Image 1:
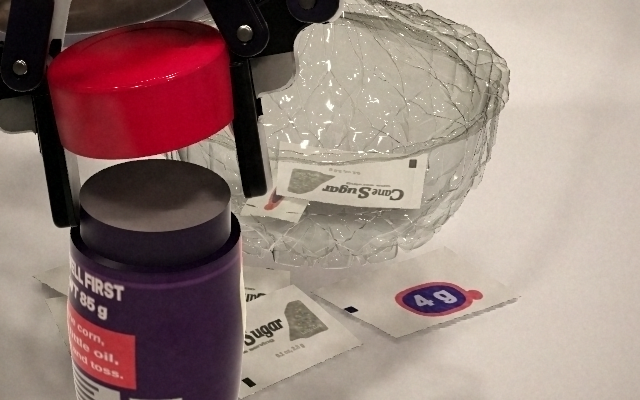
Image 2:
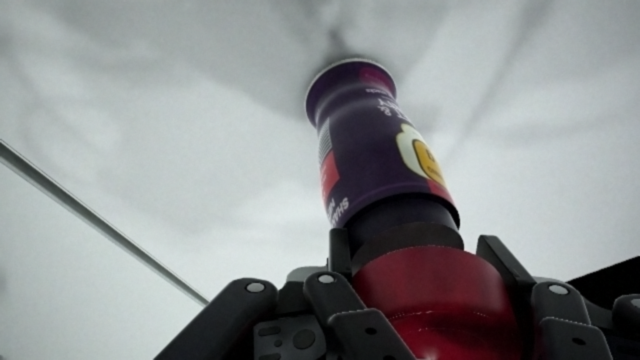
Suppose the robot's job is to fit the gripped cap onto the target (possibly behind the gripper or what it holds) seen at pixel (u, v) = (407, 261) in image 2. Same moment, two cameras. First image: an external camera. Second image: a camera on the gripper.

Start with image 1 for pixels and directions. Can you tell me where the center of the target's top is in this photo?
[155, 194]
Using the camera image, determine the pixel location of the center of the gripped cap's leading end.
[149, 121]
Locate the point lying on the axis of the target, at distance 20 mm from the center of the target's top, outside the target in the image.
[154, 130]
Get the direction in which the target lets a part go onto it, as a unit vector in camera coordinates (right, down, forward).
[-0.02, 0.88, 0.48]
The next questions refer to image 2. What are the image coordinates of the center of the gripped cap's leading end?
[422, 300]
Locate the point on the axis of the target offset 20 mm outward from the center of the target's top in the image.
[424, 310]
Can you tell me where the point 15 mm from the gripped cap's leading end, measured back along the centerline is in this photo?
[429, 342]
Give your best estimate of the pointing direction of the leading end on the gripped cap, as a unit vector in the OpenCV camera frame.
[0.04, -0.61, 0.79]
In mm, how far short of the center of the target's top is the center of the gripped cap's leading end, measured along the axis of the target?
19.7 mm
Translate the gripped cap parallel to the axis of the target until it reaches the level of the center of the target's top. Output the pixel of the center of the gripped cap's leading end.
[405, 252]
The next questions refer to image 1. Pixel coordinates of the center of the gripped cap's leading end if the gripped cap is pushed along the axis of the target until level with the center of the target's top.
[150, 184]
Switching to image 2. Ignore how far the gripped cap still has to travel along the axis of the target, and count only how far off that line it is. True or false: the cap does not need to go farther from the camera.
False
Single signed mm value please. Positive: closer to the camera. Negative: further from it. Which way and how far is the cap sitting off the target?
5.9
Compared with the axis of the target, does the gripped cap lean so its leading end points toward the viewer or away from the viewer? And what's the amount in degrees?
8.1° away
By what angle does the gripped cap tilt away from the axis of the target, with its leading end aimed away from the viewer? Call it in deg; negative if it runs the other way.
8.1
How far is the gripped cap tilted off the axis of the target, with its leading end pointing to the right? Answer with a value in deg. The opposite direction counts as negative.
8.1
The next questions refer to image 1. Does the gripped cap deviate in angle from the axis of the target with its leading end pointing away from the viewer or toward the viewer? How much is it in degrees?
5.4° toward
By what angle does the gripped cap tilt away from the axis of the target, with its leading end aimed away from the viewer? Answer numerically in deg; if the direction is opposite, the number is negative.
-5.4
